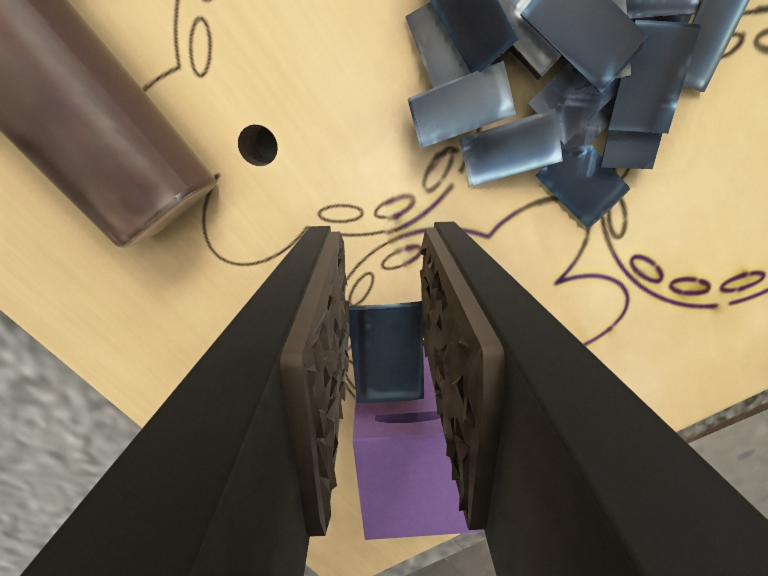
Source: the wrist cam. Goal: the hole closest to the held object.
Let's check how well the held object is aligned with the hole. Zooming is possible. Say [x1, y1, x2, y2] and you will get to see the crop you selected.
[250, 320, 470, 540]
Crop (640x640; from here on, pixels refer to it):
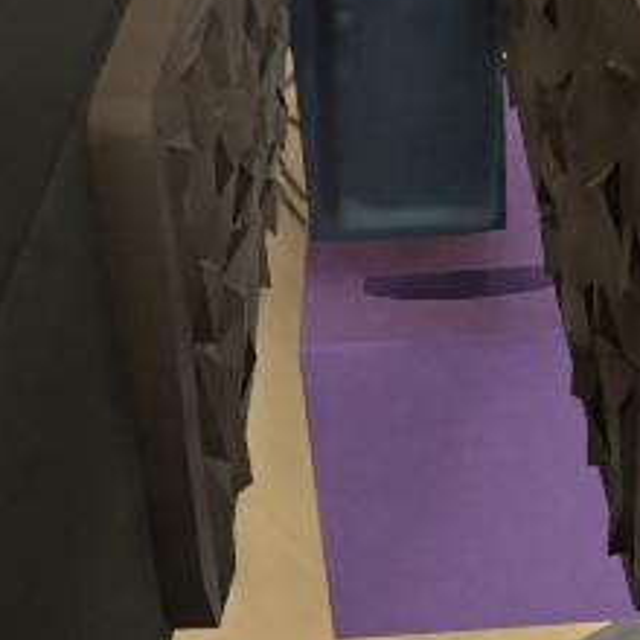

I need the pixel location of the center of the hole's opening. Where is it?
(468, 284)

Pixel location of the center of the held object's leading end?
(409, 234)

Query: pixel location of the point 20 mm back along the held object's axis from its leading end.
(395, 13)

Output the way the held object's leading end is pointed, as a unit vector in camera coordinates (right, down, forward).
[0.06, 0.92, 0.40]

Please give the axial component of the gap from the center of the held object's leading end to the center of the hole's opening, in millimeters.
9 mm

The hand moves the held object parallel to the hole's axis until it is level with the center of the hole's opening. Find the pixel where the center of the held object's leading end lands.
(415, 318)

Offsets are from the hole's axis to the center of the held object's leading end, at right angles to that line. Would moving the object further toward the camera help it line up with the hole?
No

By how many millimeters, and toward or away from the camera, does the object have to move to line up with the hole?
4 mm away from the camera.

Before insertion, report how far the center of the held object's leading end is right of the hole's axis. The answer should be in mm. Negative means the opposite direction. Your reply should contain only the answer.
-5

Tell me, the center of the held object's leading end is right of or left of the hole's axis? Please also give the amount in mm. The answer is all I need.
left, 5 mm
